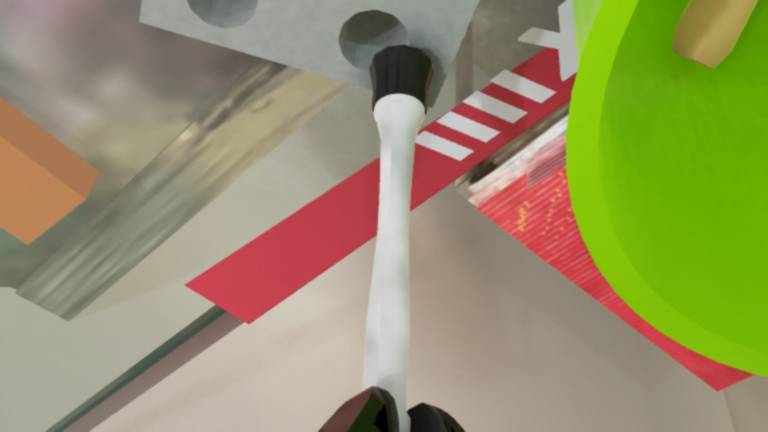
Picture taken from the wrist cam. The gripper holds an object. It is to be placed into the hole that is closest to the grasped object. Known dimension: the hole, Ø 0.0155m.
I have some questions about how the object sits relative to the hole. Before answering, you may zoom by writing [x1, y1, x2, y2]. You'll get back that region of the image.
[260, 0, 560, 300]
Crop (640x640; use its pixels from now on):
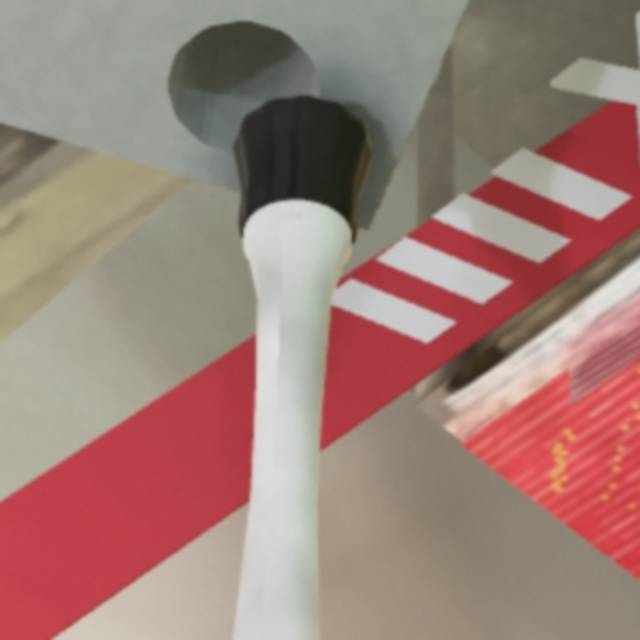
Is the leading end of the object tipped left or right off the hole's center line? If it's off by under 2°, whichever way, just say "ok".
ok
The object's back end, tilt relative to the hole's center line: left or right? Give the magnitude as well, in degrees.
right, 1°
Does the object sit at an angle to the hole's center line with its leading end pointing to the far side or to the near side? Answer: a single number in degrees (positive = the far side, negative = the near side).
-14
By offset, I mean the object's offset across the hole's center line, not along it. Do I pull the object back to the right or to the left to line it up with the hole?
left
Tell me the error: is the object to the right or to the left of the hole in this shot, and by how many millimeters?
To the right, 7 millimeters
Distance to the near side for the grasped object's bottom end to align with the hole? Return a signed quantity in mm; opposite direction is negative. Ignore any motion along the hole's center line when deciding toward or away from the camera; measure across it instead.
+3
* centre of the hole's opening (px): x=243, y=89
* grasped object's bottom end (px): x=302, y=140
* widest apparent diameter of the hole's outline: 153 px
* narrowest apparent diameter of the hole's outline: 131 px
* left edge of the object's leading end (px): x=233, y=134
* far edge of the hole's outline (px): x=238, y=154
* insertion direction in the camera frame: [0.05, -0.68, 0.73]
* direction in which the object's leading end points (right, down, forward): [0.05, -0.84, 0.55]
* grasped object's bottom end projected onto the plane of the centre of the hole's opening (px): x=303, y=124
